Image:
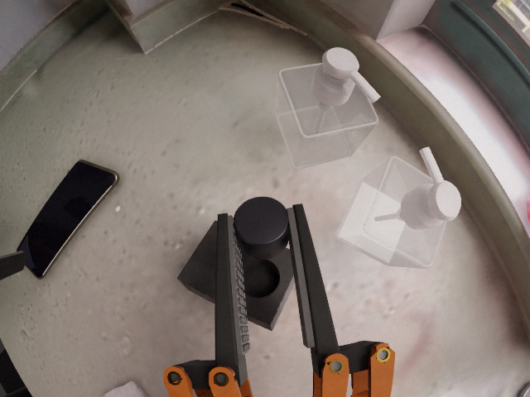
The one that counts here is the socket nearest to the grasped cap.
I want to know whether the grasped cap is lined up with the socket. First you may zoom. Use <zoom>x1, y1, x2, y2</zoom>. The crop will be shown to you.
<zoom>210, 200, 330, 320</zoom>
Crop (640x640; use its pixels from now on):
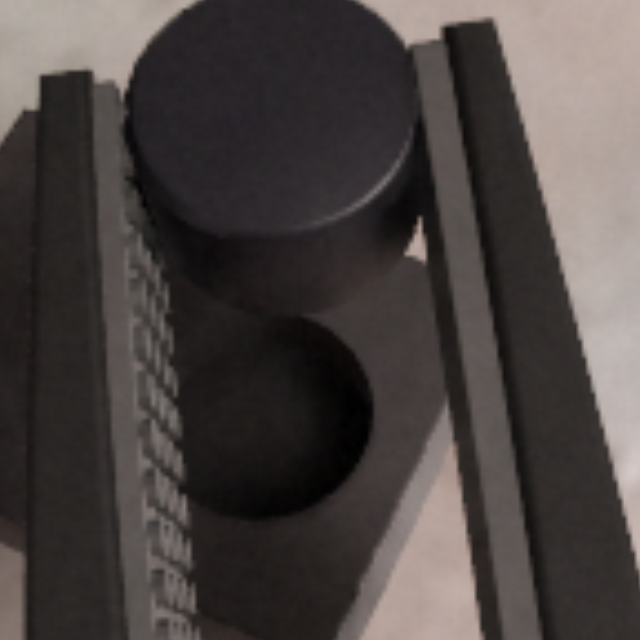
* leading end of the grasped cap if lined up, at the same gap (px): (223, 277)
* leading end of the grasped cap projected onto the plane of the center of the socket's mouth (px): (309, 340)
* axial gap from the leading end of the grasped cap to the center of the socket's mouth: 35.7 mm
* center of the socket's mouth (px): (257, 411)
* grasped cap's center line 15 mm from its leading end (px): (276, 119)
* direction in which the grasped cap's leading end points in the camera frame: [0.06, 0.56, 0.83]
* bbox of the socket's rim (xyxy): [143, 308, 373, 519]
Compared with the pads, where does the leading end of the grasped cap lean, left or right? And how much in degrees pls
left, 0.5°
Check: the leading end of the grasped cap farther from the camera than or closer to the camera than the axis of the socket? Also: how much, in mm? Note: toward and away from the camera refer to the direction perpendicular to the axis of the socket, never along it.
farther, 7.7 mm
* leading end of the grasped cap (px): (287, 192)
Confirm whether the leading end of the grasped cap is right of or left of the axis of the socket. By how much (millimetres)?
right, 7.5 mm
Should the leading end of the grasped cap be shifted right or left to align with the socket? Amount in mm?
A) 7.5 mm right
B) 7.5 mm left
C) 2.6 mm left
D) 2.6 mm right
B
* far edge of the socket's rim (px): (239, 310)
